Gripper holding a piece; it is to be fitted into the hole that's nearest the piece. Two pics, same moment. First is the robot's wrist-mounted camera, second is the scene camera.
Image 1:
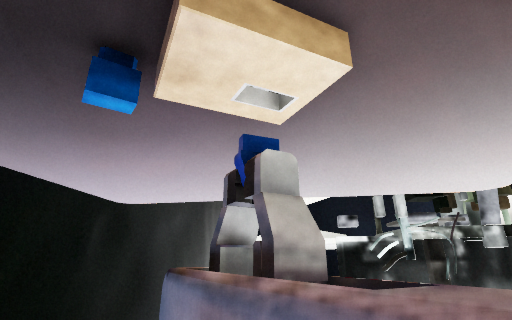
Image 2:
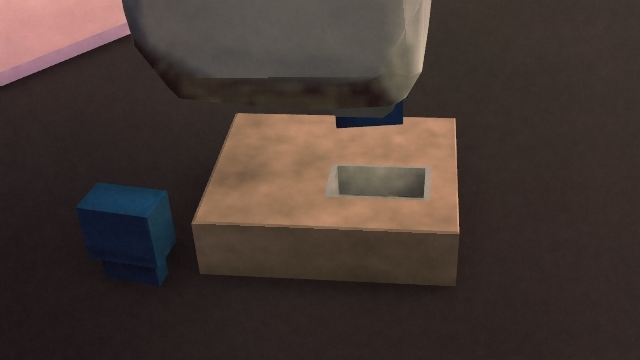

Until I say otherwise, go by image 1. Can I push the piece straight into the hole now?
Not yet. Twist the piece 6.8 degrees clockwise, as seen from its tail end. Move the piece 3 mm to the right. Then slide it straight in.
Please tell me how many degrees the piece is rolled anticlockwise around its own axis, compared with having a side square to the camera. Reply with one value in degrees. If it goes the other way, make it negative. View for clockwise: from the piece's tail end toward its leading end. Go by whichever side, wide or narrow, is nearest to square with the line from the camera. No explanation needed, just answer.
-19.8
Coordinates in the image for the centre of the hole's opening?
(264, 98)
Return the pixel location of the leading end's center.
(259, 138)
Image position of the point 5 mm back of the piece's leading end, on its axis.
(258, 148)
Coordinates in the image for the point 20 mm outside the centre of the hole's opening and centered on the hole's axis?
(265, 136)
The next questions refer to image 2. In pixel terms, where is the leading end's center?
(369, 120)
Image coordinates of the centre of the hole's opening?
(378, 181)
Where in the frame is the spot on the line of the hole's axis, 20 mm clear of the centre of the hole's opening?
(378, 120)
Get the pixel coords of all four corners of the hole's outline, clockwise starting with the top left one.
(336, 165), (425, 168), (424, 198), (330, 194)
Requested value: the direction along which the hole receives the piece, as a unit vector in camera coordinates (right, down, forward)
[0.04, 0.82, 0.57]
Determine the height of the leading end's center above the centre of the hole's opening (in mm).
21
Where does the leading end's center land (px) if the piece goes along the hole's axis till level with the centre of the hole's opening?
(370, 184)
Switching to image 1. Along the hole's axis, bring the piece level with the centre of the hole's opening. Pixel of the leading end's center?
(258, 99)
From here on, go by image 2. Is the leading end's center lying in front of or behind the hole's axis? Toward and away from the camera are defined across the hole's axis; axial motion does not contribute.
In front
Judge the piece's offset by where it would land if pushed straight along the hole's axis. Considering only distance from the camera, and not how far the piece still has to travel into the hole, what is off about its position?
It is too close to the camera
